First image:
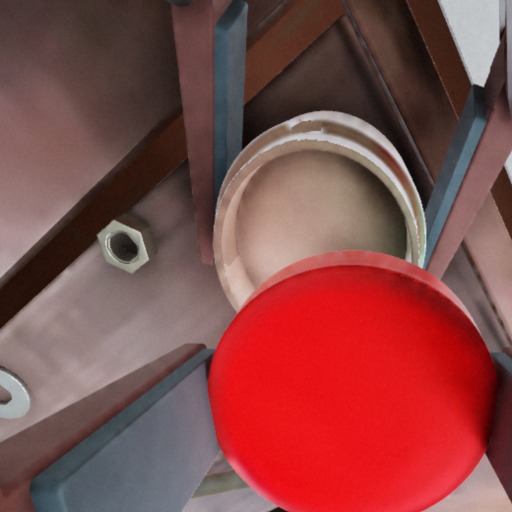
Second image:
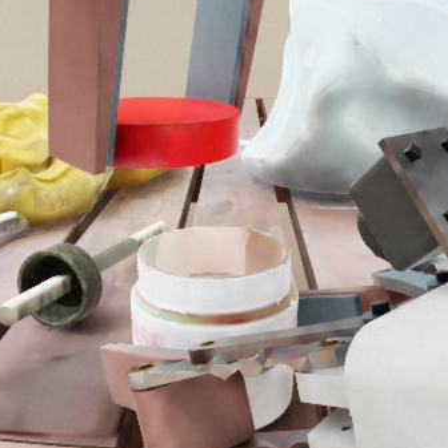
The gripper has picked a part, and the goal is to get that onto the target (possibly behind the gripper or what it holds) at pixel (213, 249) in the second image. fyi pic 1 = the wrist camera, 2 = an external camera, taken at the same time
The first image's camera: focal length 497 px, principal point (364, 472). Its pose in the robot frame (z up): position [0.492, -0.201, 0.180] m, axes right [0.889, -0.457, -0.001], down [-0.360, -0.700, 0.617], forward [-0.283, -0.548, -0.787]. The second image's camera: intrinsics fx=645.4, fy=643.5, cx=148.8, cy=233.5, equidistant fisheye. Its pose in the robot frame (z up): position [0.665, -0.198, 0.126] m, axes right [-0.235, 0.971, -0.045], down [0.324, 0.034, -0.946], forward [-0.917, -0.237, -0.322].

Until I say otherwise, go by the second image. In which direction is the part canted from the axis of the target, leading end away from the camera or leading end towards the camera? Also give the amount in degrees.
away, 2°
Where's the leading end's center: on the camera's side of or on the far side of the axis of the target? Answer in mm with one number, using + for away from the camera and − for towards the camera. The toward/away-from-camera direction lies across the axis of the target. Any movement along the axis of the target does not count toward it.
2.8
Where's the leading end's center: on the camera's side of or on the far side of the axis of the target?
far side
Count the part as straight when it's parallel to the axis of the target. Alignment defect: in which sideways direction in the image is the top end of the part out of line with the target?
Right
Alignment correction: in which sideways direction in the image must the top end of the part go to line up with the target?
Left
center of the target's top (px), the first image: (316, 262)
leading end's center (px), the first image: (354, 390)
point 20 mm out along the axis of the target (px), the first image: (309, 288)
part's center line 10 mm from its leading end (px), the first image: (353, 412)
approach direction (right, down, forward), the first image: [0.00, -0.62, 0.79]
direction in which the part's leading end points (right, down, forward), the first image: [0.01, -0.58, 0.82]
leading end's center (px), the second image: (152, 147)
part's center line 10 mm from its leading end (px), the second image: (152, 116)
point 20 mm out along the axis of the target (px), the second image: (213, 191)
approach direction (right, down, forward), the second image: [0.05, 0.95, 0.32]
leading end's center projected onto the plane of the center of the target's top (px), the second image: (156, 247)
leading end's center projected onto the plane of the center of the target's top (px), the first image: (356, 327)
